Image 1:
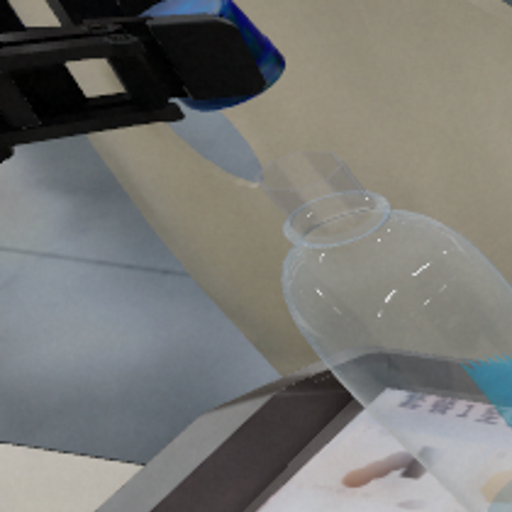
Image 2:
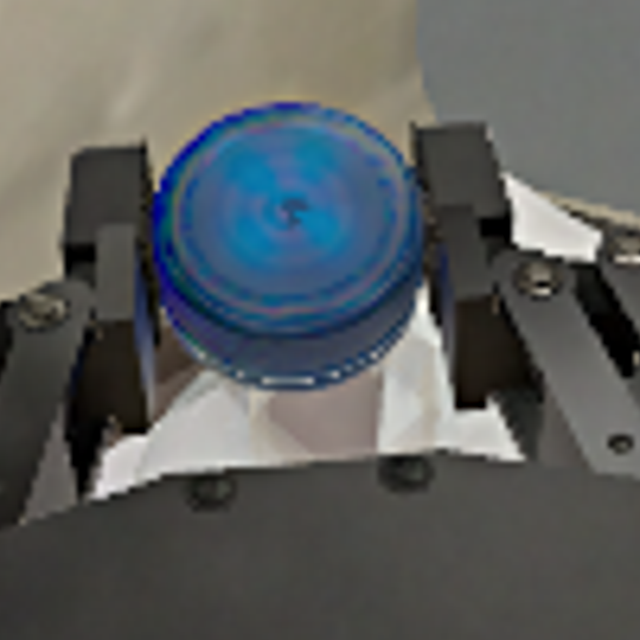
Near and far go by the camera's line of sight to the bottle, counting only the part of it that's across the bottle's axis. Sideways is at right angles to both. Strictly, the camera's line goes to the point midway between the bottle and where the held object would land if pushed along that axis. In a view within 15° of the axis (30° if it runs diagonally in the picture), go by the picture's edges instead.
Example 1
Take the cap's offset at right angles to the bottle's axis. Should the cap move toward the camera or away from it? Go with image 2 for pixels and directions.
toward

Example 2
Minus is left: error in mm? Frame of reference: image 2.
-6.6 mm

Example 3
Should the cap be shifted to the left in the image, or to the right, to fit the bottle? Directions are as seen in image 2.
It should be shifted to the right.

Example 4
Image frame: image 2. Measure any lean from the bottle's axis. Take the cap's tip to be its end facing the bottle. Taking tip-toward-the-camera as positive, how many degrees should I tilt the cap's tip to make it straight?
7 degrees
